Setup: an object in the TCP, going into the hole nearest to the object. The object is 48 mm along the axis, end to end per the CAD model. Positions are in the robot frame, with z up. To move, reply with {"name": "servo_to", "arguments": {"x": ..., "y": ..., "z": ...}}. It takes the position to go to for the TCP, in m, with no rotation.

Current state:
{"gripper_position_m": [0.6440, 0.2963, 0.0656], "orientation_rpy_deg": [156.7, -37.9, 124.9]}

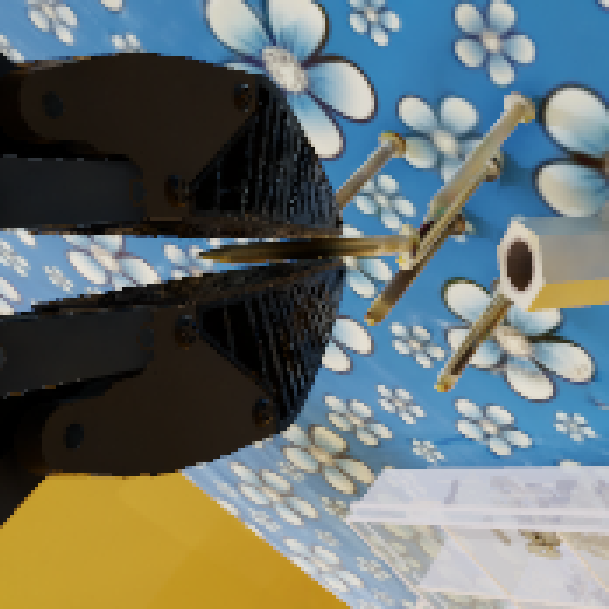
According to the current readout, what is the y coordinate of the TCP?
0.2963 m
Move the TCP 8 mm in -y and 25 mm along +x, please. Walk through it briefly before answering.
Now at [0.6440, 0.2963, 0.0656]
Move by [0.0250, -0.0080, 0.0000]
x: 0.6440 + 0.0250 = 0.6690
y: 0.2963 - 0.0080 = 0.2883
z: 0.0656 + 0.0000 = 0.0656
Final answer: {"name": "servo_to", "arguments": {"x": 0.6690, "y": 0.2883, "z": 0.0656}}
